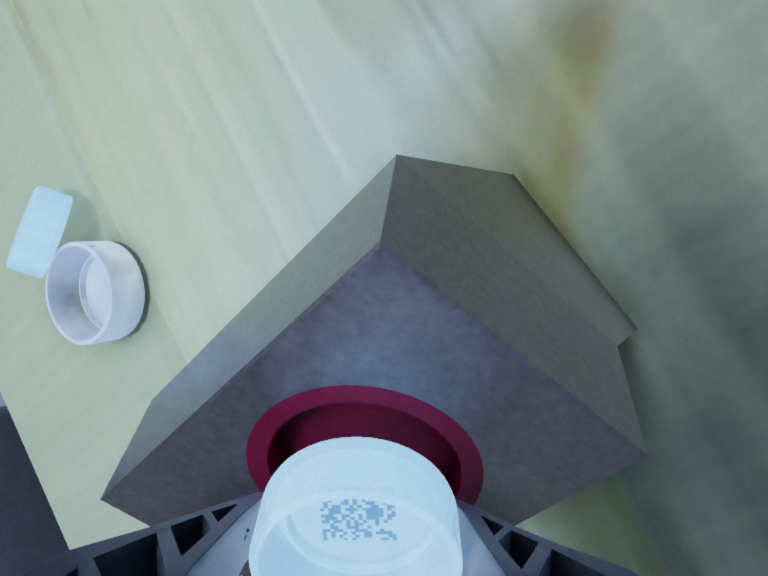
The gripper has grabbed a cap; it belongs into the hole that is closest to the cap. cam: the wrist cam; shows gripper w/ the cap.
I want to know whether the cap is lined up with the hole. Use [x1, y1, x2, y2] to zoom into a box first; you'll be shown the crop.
[170, 156, 590, 576]
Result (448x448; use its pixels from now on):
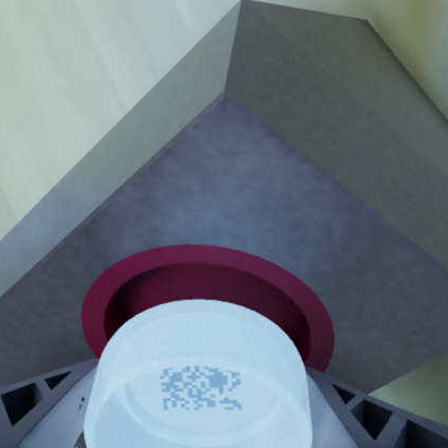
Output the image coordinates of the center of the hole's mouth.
(206, 336)
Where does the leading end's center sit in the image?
(202, 373)
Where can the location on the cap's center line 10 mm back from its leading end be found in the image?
(198, 426)
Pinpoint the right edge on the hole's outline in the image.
(309, 352)
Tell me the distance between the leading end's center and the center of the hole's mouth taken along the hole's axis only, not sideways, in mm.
11.0 mm
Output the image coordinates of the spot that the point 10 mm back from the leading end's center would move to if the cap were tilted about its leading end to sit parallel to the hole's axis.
(193, 431)
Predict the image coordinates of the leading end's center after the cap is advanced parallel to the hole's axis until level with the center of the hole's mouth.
(210, 319)
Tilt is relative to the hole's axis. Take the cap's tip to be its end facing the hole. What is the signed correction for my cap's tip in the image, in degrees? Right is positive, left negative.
3°
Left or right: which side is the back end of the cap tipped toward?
Right
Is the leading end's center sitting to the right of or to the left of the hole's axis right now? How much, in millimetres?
Right, 0.3 mm
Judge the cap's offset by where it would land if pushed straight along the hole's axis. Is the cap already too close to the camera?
Yes
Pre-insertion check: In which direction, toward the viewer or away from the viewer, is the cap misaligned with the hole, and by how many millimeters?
Toward the viewer, 4.8 mm
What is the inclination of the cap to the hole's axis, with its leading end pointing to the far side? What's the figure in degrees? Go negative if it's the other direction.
7
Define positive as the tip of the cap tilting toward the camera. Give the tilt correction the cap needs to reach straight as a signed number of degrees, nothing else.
7
